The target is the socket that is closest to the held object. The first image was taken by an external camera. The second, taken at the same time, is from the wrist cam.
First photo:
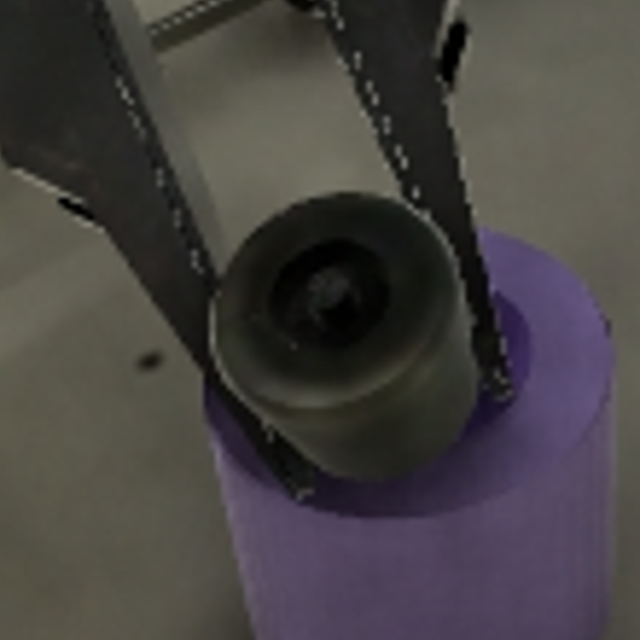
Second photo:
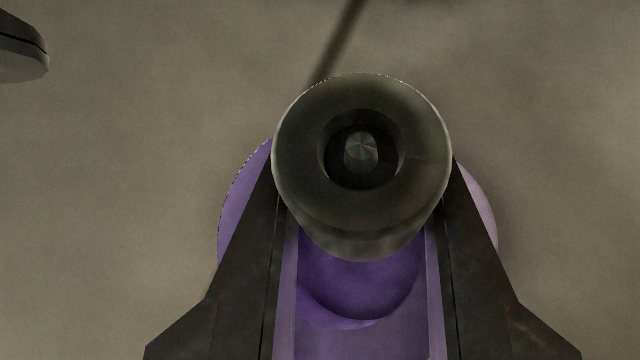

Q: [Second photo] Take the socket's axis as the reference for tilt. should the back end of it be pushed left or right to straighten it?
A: left
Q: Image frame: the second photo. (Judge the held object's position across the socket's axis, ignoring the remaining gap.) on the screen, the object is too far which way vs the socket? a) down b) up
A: b
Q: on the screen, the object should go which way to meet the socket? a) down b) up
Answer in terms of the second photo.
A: a
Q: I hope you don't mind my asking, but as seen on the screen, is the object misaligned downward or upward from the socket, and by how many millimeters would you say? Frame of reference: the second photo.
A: Upward, 6.3 mm
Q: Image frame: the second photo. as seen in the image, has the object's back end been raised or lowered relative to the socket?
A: it's been raised.
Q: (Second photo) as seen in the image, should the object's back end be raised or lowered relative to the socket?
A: it should be lowered.
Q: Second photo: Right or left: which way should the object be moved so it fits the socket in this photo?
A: left
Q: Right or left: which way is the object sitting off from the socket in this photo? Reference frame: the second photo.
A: right
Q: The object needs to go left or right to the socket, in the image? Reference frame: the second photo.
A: Left
